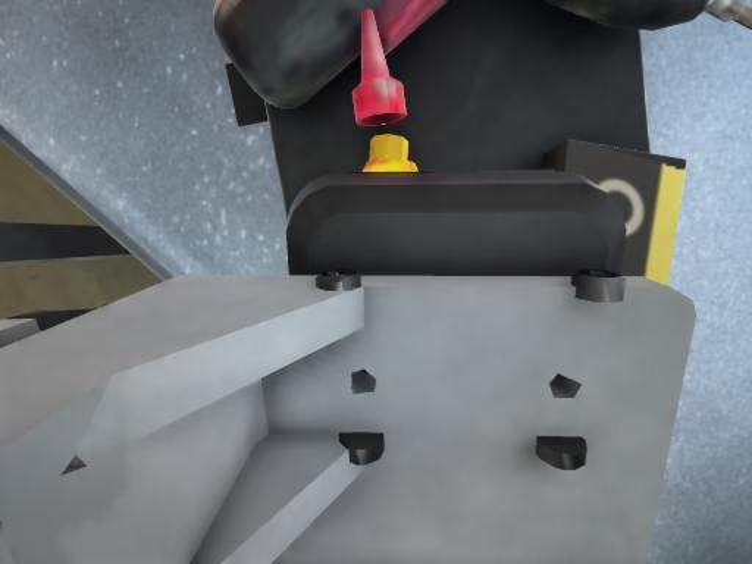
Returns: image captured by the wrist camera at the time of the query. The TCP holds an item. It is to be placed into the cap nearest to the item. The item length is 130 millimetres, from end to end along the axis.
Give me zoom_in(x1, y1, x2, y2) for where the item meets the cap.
zoom_in(290, 110, 440, 260)
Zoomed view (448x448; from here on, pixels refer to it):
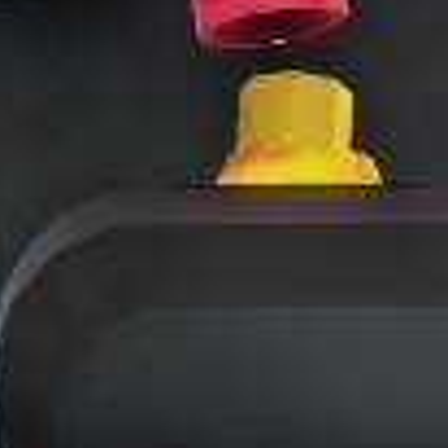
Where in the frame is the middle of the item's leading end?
[296, 93]
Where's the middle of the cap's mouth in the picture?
[272, 26]
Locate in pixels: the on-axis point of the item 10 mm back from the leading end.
[292, 167]
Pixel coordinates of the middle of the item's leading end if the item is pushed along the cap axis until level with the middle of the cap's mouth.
[288, 29]
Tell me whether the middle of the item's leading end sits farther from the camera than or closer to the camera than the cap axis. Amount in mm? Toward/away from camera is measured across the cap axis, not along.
Can't tell exactly from this view: somewhere between 1 mm farther and 12 mm farther. I'd look again from closer, or from another side.
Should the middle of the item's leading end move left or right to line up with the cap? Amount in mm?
left, 2 mm
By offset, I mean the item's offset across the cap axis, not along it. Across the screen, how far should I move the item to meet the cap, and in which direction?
2 mm to the left
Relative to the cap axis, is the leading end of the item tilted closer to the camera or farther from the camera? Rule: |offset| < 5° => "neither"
farther
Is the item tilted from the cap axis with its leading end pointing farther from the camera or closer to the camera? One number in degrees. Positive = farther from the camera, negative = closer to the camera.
11
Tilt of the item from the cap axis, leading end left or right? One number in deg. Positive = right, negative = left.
10
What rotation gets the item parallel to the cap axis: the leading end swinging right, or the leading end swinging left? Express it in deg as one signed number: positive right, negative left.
-10
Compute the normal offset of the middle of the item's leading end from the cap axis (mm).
4 mm
